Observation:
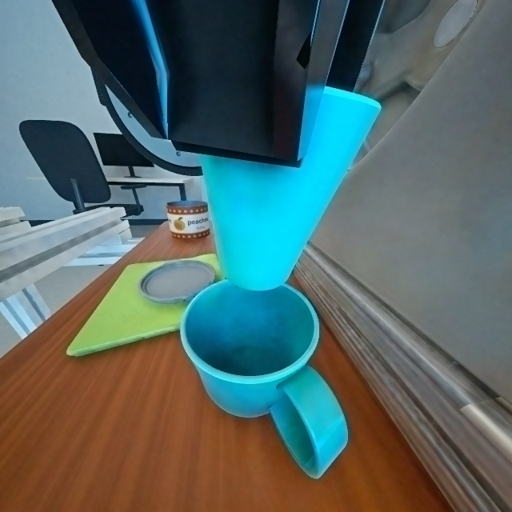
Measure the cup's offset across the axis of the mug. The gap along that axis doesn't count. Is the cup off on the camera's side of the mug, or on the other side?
the other side

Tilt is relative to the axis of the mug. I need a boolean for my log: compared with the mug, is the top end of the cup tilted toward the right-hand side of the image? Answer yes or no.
yes

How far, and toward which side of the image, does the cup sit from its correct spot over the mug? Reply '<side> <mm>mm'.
right 1.3mm

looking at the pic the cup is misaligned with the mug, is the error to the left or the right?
to the right

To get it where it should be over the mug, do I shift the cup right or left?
left

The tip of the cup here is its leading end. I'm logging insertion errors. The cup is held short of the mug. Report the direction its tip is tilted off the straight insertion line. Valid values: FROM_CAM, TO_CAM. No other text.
FROM_CAM
